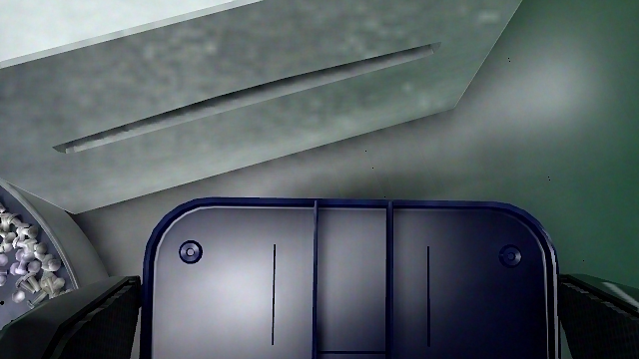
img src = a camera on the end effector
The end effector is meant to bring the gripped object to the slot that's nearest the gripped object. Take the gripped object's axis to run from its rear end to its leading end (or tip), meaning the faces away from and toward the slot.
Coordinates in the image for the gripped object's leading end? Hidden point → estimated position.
x=351, y=198
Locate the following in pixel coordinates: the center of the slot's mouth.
x=252, y=95
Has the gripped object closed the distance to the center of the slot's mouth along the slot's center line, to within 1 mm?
No
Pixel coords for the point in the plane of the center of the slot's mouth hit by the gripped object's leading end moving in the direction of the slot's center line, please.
x=313, y=77
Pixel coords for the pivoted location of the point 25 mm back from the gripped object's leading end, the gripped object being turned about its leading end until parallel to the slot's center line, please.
x=396, y=344
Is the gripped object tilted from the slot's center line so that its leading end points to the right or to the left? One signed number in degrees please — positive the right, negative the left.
17.2
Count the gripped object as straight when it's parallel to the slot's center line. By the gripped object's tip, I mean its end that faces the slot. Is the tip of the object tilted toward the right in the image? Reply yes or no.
yes
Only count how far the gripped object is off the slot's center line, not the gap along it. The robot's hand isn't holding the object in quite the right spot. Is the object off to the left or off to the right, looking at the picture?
It's off to the right.
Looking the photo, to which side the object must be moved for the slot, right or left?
Left
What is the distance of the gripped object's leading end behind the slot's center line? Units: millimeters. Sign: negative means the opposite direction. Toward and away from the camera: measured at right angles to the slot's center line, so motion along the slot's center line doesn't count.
0
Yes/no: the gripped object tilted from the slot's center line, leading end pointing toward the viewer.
Yes
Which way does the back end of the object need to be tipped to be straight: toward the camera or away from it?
The back end needs to be tipped toward the camera.
